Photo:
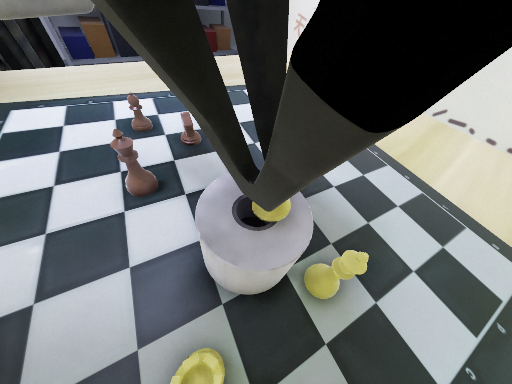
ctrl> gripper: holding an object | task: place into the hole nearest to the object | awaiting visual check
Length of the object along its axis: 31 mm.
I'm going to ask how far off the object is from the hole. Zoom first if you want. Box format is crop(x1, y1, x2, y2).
crop(210, 130, 340, 260)
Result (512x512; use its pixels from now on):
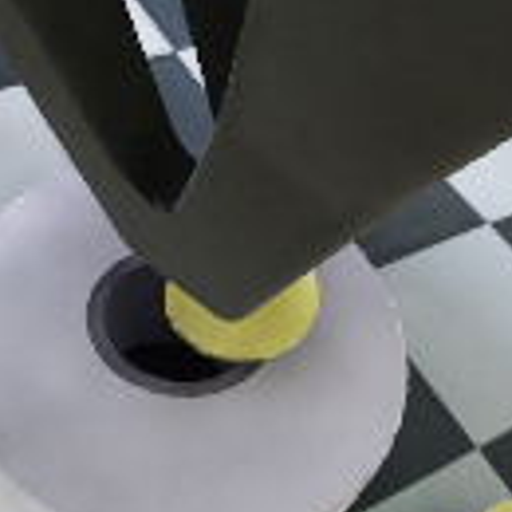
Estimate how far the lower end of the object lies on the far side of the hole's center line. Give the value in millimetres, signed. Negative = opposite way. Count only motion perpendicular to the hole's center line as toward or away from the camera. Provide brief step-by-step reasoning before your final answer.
Leading end at [240, 301], hole at [182, 315]
Gap along the axis ≈ 1.5 mm
Pushed straight in, it lands at [237, 308]
Its miss has a component of 22.3 px away from the camera
Scale that way ≈ 7.22 px/mm
Offset = 22.3 / 7.22 = 3.1 mm
Answer: 3.1
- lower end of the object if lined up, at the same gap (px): [183, 308]
